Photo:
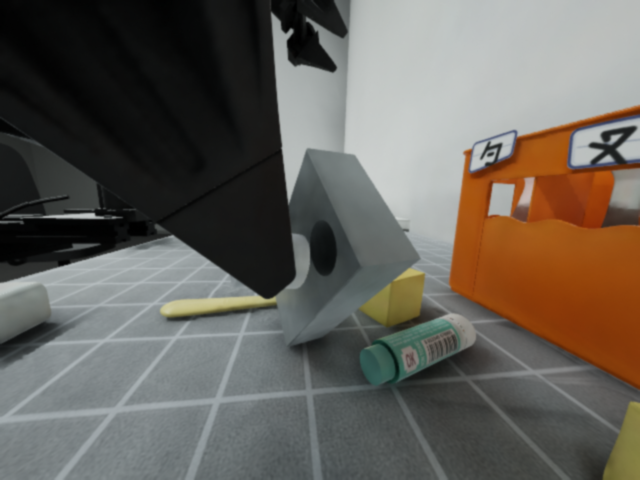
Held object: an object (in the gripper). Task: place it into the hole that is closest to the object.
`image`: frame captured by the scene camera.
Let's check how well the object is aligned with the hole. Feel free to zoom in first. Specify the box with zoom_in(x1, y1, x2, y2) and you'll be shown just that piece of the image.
zoom_in(230, 180, 380, 330)
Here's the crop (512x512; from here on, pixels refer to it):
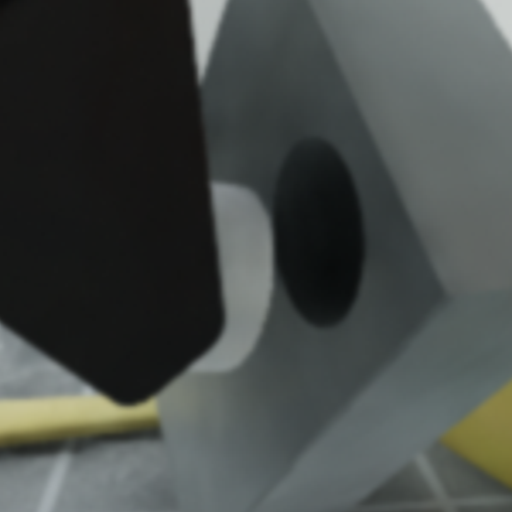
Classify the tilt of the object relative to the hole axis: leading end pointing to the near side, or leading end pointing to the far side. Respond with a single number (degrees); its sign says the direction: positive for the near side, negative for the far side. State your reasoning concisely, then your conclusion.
If it were straight, the object would be seen about 69° from end-on
It's seen about 66° from end-on
Its back end leans 69 - 66 = 3° to the near side, so its leading end points to the far side
Answer: -3
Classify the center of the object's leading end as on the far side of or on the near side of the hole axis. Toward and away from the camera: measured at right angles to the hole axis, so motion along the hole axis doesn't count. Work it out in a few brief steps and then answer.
Leading end at [231, 277], hole at [313, 232]
Gap along the axis ≈ 9.0 mm
Pushed straight in, it lands at [307, 269]
Its miss has a component of 9.5 px to the far side
Scale that way ≈ 4.14 px/mm
Offset = 9.5 / 4.14 = 2.3 mm
Answer: Far side
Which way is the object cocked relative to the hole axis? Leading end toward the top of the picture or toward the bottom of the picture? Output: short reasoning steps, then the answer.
Leading end at [231, 277]
10 mm back along its center line: [138, 269]
If it were straight, that would be at [136, 287]
The difference has a component of 18.2 px toward the top of the picture
At about 10.17 px/mm, that's 18.2 / 10.17 = 1.8 mm
Its back end leans asin(1.8 / 10) = 10° that way, so its leading end points toward the bottom of the picture
Answer: Down
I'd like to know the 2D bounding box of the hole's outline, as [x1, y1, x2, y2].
[273, 137, 363, 328]
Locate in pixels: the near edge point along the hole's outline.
[363, 225]
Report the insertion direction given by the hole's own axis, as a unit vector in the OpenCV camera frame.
[0.89, -0.06, 0.45]
